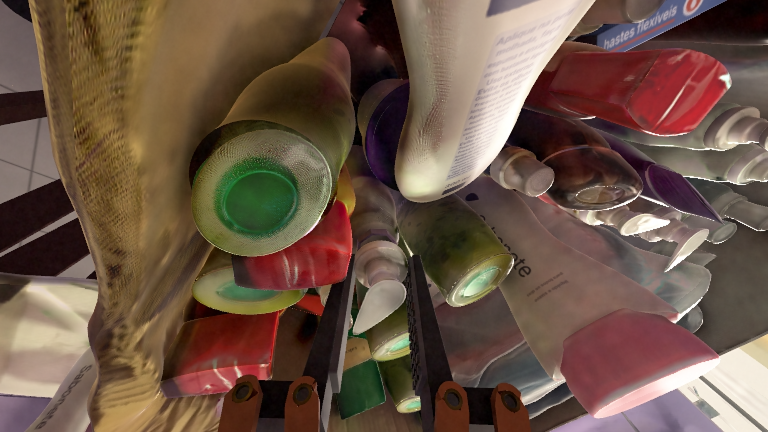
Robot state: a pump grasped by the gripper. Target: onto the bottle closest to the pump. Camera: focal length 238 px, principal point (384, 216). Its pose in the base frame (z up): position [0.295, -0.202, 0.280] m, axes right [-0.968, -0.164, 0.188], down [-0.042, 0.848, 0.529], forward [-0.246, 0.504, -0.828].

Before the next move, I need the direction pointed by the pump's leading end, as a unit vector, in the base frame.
[-0.13, 0.08, -0.99]
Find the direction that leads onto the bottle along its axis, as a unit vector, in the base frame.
[0.00, 0.00, -1.00]
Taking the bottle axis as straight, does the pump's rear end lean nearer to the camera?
Yes
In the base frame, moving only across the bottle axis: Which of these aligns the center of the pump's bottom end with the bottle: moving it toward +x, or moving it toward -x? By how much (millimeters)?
0.3 mm -x
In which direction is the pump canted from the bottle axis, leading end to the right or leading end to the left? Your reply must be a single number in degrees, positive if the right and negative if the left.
5
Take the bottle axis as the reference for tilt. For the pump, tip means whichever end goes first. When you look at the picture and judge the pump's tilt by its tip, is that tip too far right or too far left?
The tip is too far right.
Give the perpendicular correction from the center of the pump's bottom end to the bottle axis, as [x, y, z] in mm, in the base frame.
[-0.3, 0.6, 0.0]
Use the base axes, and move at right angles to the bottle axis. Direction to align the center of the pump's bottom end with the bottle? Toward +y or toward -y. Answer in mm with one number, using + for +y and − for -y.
0.6
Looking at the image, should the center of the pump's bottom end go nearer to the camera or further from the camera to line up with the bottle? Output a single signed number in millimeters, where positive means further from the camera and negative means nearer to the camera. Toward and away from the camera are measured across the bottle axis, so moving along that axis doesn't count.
0.6
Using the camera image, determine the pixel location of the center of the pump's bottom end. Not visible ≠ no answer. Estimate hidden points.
(379, 261)
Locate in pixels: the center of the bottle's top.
(376, 249)
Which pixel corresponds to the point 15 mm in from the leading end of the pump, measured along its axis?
(381, 279)
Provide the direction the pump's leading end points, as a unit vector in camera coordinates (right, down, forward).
[-0.07, -0.45, 0.89]
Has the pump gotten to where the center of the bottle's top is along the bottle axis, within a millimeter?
No
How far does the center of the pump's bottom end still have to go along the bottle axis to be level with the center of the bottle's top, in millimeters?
12.3 mm
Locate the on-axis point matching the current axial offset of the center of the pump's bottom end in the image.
(380, 262)
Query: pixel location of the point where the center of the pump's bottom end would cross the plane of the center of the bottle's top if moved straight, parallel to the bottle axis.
(376, 248)
